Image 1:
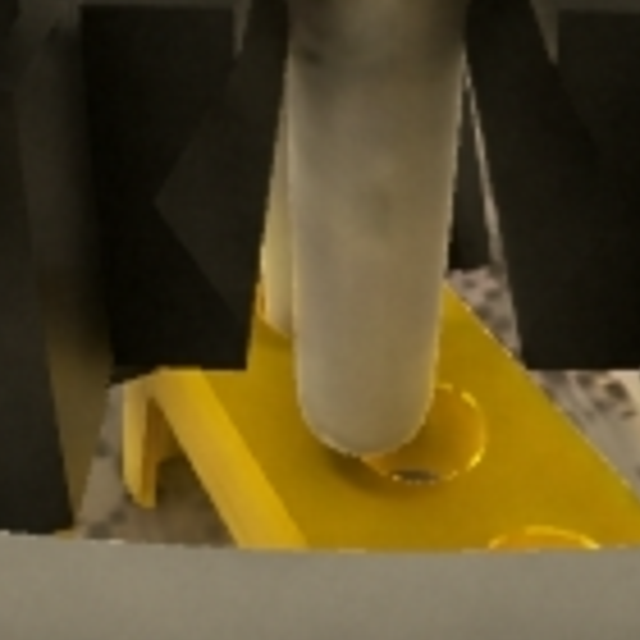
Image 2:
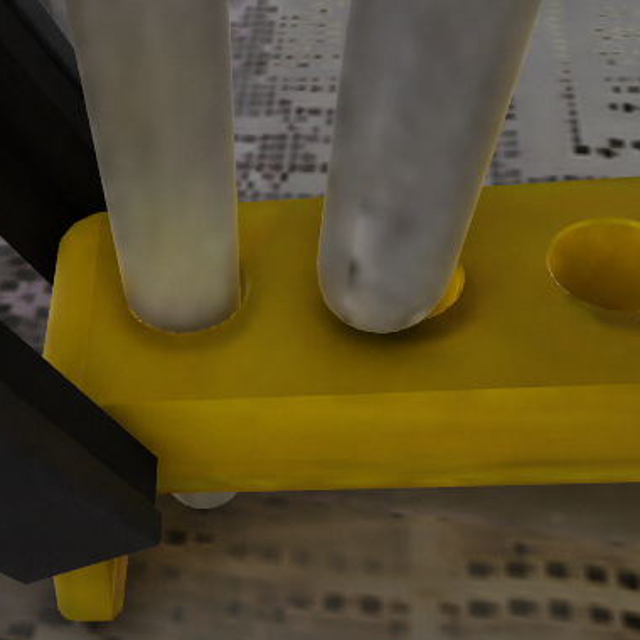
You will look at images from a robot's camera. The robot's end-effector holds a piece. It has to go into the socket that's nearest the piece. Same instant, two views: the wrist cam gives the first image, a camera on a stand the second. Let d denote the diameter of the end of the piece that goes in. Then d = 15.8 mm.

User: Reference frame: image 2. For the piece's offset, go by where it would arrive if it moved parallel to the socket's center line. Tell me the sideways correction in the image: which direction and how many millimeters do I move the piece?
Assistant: Right, 1.9 mm

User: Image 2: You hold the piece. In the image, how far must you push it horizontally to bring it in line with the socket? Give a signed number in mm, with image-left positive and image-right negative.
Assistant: -1.9 mm

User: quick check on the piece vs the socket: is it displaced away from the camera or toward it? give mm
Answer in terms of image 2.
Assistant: toward the camera, 6.3 mm

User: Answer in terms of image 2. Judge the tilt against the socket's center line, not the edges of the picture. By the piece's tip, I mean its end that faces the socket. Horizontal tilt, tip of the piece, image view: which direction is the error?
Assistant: Left

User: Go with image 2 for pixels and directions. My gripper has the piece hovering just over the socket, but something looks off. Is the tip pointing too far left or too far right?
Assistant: Too far left.

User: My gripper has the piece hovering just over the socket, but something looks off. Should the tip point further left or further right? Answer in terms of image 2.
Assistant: Further right.
